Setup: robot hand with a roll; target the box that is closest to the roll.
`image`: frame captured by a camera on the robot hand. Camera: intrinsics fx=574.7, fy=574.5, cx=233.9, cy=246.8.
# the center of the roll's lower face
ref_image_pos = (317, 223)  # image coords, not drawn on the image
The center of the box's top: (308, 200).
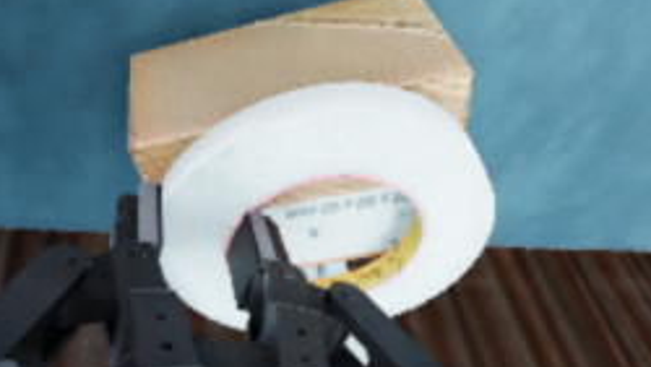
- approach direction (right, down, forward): [-0.06, -0.77, 0.63]
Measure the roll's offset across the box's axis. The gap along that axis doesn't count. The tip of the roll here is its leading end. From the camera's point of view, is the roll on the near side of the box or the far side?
The far side.
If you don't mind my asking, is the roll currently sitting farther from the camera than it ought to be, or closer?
farther
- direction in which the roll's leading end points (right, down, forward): [-0.04, -0.79, 0.61]
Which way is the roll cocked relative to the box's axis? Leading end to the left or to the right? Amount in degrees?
2 degrees right
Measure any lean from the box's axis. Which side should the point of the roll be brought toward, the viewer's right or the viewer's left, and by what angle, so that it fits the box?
The viewer's left, 2°
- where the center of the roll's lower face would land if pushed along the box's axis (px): (314, 210)
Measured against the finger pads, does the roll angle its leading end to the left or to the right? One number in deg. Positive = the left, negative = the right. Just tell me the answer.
-1
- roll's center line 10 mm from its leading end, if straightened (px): (321, 243)
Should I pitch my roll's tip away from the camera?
Yes.
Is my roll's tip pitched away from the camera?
No.
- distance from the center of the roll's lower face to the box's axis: 6.4 mm
